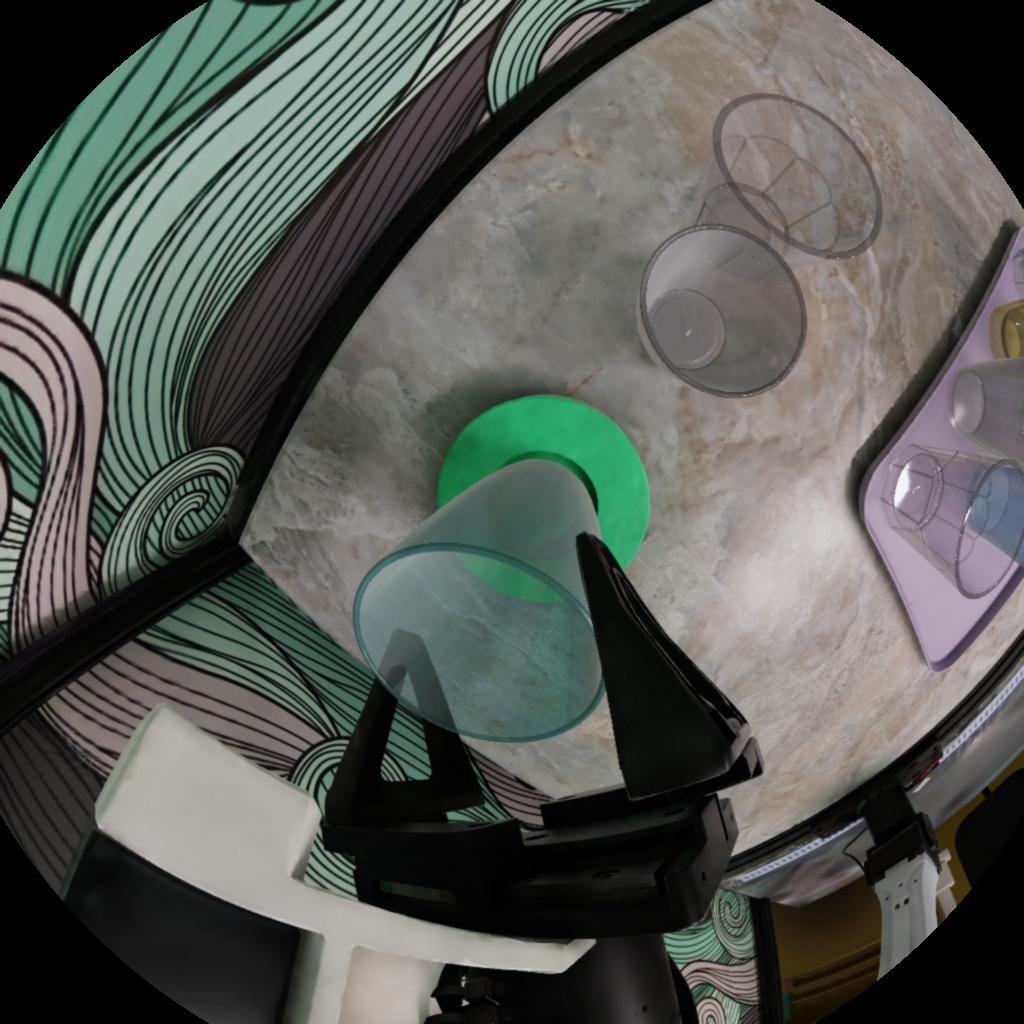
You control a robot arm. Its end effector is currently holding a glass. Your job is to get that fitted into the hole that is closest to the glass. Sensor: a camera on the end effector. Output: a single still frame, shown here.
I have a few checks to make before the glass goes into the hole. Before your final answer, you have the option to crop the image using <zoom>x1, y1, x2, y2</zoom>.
<zoom>360, 430, 730, 800</zoom>
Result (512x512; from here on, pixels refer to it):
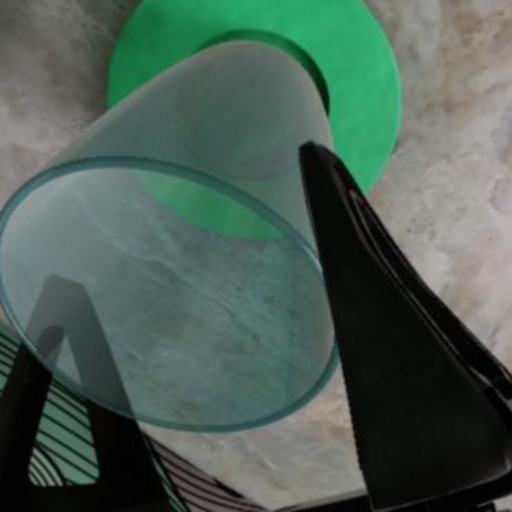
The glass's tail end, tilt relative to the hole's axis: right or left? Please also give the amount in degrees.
1° left
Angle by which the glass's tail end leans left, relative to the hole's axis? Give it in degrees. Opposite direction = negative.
1
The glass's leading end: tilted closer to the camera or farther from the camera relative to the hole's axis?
closer
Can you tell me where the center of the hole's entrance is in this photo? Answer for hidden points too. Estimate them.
(249, 107)
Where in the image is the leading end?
(247, 110)
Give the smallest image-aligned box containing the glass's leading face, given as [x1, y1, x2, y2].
[176, 39, 320, 173]
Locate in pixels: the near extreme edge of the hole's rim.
(277, 33)
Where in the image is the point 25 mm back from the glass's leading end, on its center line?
(235, 139)
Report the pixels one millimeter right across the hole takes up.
2.6
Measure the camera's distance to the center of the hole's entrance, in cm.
21.9 cm
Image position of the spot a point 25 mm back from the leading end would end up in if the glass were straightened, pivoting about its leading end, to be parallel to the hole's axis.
(238, 132)
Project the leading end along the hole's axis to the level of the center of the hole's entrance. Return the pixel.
(248, 107)
